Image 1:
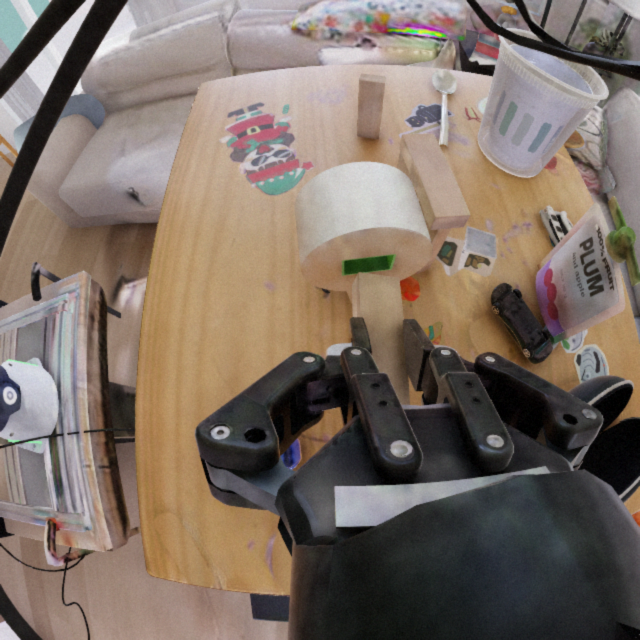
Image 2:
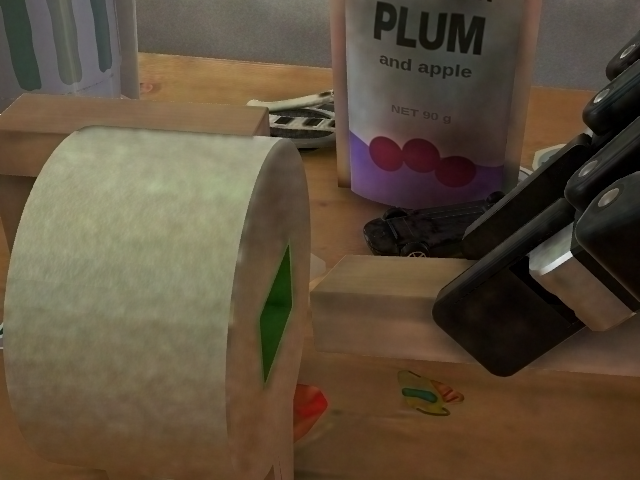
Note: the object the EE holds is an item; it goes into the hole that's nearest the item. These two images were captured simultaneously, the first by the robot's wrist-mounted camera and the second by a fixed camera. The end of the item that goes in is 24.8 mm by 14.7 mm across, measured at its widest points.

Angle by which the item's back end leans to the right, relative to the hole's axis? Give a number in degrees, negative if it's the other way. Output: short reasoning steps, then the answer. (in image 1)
Leading end at [375, 281]
50 mm back along its center line: [380, 363]
If it were straight, that would be at [390, 365]
The difference has a component of 9.9 px to the left
At about 1.89 px/mm, that's 9.9 / 1.89 = 5.2 mm
Its back end leans asin(5.2 / 50) = 6° that way, so its leading end points to the right
So: -6

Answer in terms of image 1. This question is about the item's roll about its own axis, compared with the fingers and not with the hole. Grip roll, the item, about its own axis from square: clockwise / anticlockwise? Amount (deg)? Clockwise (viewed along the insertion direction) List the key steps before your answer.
Across its leading end, its midline runs from [354, 278] to [395, 283]
Square in the fingers, that would run from [354, 280] to [396, 281]
So it's rolled about 10° clockwise
So: clockwise, 10°

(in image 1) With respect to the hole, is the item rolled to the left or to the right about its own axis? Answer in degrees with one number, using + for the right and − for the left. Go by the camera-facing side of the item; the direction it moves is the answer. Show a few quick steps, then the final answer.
Across its leading end, its midline runs from [354, 278] to [395, 283]
Matched to the hole, that would run from [354, 281] to [396, 281]
So it's rolled about 14° to the right
So: 14

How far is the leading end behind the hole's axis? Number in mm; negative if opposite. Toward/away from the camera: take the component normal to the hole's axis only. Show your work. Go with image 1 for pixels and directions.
Image 1: leading end at [375, 281], hole at [368, 265]
Image 2: leading end at [330, 301], hole at [277, 311]
Let g be the gap along the axis, d the offset away from image 1's camera, and s the offset to the right in image 1
s ≈ 2.3 mm
In image 1 it looks 9.9 mm out along the axis: 0.9 g + 0.43 d = 9.9
In image 2 it looks -3.7 mm across the axis (down is positive): 0.66 d - 0.75 s = -3.7
Solving: g = 12.4 mm, d = -3.0 mm
So: -3.0

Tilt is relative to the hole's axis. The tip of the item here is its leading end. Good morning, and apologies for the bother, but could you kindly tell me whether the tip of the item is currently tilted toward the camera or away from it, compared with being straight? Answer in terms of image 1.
Away

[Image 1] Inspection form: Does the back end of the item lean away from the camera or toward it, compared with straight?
The back end leans 10° toward the camera.

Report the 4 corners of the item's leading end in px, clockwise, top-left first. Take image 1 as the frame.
[358, 271], [399, 277], [390, 289], [351, 284]

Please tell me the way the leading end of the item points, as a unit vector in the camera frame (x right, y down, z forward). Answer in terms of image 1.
[0.02, -0.90, 0.43]

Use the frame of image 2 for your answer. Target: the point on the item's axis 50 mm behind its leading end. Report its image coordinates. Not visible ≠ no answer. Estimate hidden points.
[551, 314]

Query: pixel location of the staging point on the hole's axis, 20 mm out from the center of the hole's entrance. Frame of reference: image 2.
[361, 320]

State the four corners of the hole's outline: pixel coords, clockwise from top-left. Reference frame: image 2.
[288, 243], [292, 305], [264, 384], [259, 318]

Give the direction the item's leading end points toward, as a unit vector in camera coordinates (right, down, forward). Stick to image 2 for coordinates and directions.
[-0.93, -0.03, 0.36]

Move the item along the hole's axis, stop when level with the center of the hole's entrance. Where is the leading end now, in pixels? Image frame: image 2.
[278, 296]

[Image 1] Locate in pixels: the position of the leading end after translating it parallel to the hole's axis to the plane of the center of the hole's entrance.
[371, 262]
